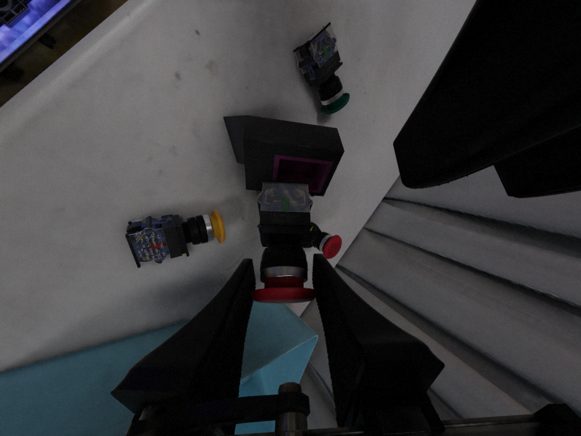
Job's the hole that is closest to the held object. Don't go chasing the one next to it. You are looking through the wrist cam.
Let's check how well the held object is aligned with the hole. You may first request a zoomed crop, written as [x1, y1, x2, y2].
[190, 80, 450, 340]
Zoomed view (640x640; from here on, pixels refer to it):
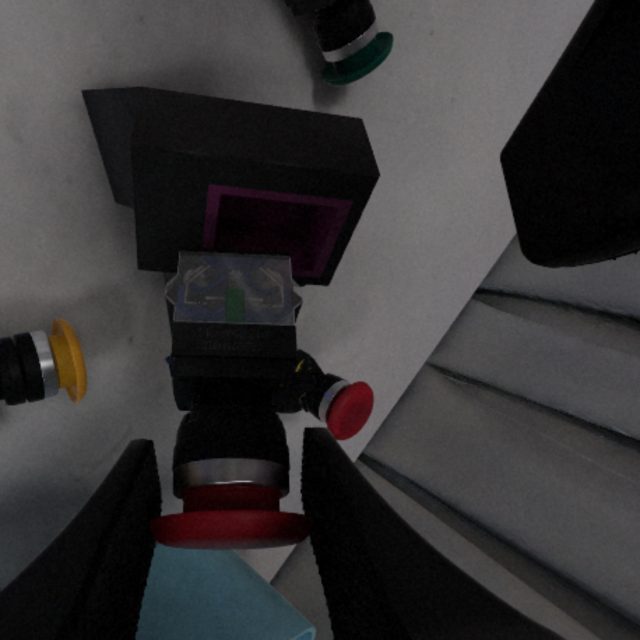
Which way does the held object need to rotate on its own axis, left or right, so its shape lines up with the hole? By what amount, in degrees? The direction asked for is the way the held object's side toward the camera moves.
5° right
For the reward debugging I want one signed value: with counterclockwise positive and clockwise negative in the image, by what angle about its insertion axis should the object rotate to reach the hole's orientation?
-5°
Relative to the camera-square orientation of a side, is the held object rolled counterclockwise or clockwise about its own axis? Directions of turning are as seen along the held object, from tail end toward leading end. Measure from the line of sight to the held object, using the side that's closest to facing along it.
Clockwise
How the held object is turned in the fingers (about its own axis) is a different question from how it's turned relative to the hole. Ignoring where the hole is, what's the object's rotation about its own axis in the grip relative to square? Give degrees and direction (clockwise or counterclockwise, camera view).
6° clockwise
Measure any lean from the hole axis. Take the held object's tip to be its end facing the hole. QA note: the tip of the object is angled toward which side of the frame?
Right
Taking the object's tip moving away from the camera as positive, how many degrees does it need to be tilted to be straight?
6°
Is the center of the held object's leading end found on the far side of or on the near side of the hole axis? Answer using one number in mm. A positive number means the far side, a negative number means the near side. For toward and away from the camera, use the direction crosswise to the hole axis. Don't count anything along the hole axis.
-3.0
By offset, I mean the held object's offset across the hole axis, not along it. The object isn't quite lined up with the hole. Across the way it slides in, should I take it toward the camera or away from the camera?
away
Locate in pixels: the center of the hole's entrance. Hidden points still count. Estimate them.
[271, 236]
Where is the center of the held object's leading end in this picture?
[233, 278]
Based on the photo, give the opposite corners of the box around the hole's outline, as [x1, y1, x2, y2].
[211, 193, 338, 271]
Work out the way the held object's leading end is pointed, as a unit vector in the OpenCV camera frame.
[-0.01, -0.88, 0.47]
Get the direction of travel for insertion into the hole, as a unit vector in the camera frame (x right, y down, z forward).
[-0.03, -0.82, 0.57]
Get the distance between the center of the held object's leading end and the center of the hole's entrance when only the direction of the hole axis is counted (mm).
21.2
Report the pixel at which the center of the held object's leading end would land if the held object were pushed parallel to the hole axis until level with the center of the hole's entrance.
[232, 232]
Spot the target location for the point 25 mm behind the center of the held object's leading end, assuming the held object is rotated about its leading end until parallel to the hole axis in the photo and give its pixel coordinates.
[234, 344]
